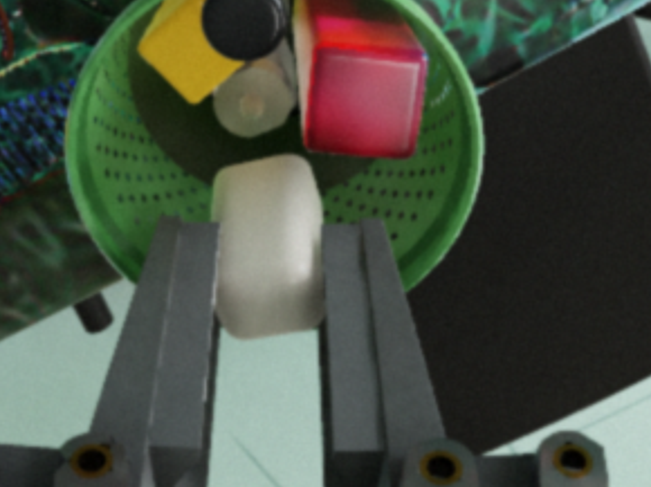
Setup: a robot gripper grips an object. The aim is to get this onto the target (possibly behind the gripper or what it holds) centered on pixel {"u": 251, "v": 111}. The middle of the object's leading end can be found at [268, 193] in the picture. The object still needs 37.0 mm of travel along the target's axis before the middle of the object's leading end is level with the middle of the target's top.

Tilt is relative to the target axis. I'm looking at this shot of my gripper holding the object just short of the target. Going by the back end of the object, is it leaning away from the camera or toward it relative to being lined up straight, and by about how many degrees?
Away from the camera, 13°
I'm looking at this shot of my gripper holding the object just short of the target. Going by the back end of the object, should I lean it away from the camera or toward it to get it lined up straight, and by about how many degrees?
Toward the camera, 13°
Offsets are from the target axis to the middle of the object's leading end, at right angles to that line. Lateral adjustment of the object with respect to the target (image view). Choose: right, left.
Left
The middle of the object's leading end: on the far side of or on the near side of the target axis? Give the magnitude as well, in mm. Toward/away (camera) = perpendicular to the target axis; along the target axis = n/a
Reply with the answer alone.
Far side, 3.8 mm
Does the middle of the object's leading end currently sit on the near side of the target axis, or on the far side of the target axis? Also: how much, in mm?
Far side, 3.8 mm
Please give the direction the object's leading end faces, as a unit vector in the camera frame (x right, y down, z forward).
[0.04, -0.64, 0.77]
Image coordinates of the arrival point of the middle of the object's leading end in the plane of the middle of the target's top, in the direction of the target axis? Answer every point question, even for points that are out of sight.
[269, 125]
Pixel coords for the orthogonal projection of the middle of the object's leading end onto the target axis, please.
[247, 178]
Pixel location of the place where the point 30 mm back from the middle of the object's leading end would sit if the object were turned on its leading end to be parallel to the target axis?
[267, 270]
